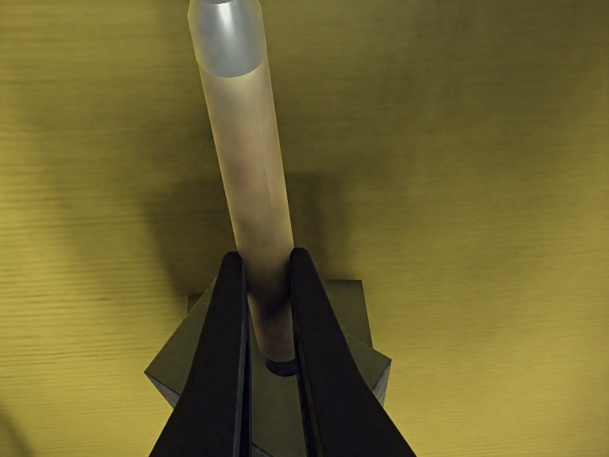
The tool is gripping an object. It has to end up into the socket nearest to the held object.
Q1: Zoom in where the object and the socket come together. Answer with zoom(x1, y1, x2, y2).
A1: zoom(220, 290, 380, 450)
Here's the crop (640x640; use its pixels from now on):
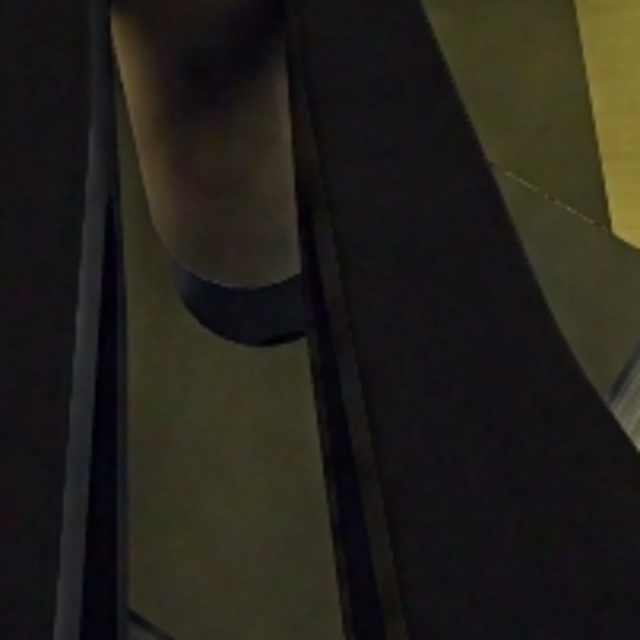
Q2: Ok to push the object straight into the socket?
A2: No. Move the object 2 mm farther from the camera. Then guide it straight in.
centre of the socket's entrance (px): (264, 253)
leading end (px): (249, 205)
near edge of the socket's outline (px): (285, 344)
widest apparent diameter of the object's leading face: 190 px
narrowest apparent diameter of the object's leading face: 178 px
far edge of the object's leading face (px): (230, 119)
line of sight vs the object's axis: 22°
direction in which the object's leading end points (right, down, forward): [0.03, 0.51, 0.86]
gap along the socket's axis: 16 mm
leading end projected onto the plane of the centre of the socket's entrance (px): (268, 289)
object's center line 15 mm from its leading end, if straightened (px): (228, 112)
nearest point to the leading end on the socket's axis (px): (245, 167)
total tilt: 1°
